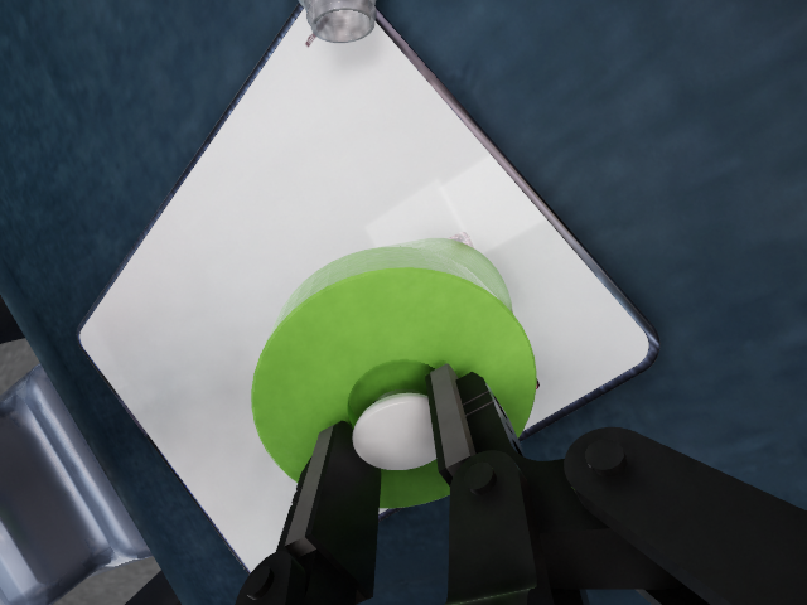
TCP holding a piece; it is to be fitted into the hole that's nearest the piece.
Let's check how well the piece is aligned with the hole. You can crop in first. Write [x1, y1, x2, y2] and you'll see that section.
[310, 310, 530, 530]
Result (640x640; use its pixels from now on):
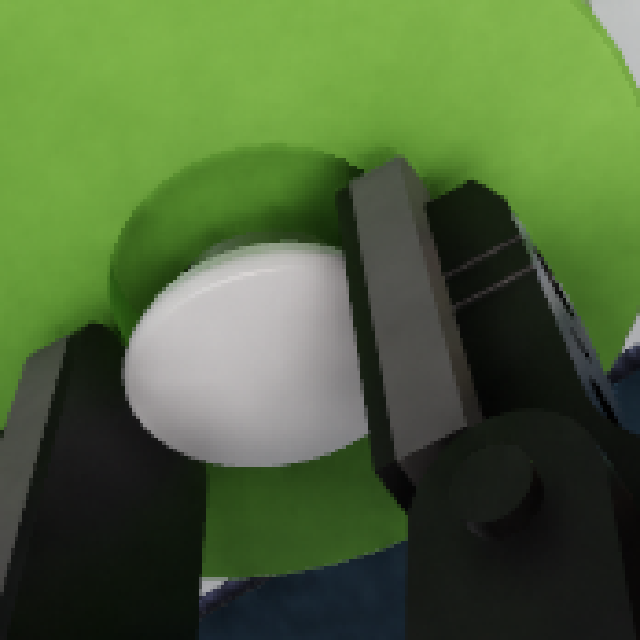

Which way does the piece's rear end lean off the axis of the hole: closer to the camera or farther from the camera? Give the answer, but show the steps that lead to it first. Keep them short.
If it were straight, the piece would be seen about 38° from end-on
It's seen about 48° from end-on
Its rear end leans 48 - 38 = 10° farther from the camera, so its leading end points closer to the camera
So: farther

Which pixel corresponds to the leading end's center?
(265, 300)

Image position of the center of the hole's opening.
(262, 278)

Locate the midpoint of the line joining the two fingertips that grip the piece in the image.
(267, 366)

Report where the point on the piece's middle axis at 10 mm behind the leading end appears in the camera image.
(278, 382)

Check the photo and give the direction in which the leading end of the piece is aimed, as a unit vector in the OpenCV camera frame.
[-0.13, -0.51, 0.85]

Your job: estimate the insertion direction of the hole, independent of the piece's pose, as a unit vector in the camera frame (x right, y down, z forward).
[-0.12, -0.37, 0.92]

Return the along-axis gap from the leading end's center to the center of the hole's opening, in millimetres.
3.7 mm

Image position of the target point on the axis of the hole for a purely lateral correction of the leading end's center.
(267, 301)

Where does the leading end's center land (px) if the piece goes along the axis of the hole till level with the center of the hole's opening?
(260, 278)

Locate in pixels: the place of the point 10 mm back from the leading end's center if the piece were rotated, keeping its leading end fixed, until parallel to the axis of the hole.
(277, 369)
